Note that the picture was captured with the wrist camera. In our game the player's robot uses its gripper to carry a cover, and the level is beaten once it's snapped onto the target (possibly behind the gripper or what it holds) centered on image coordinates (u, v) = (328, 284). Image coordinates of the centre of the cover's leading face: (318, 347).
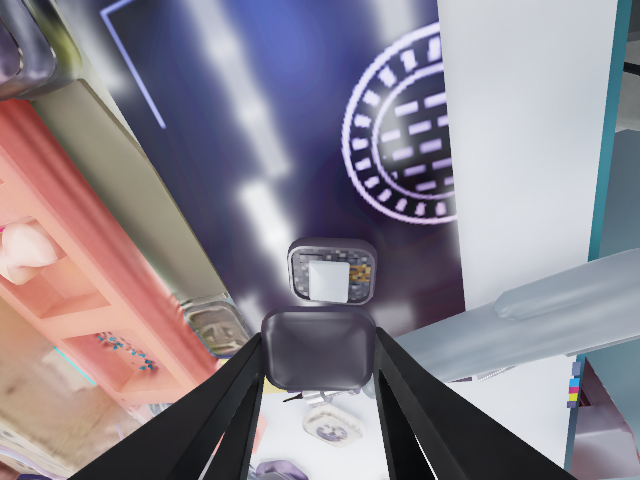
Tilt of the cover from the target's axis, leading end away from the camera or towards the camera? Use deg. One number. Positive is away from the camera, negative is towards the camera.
15
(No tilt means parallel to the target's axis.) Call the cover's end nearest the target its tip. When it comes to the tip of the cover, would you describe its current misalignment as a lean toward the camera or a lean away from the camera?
Away
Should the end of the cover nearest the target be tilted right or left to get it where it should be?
right
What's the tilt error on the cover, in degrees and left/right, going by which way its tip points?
5° left
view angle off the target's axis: 39°
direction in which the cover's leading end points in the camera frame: [0.01, -0.27, 0.96]
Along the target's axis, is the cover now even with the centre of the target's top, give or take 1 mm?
no
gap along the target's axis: 38.7 mm
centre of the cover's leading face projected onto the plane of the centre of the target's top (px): (328, 283)
